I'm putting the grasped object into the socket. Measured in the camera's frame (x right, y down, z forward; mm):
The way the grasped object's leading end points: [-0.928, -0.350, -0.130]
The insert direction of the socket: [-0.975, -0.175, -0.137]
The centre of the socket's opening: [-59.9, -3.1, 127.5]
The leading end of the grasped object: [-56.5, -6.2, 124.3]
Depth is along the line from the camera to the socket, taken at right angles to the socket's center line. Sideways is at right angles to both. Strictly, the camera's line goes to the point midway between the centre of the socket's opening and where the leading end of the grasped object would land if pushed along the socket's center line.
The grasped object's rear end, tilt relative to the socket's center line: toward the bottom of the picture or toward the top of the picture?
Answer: down

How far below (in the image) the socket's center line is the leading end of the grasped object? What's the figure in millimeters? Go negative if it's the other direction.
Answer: -3.5

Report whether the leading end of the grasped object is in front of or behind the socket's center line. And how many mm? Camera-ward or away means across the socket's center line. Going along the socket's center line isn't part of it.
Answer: in front, 3.7 mm

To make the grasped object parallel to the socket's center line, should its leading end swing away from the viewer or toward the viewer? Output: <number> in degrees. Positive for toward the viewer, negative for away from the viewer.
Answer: 0
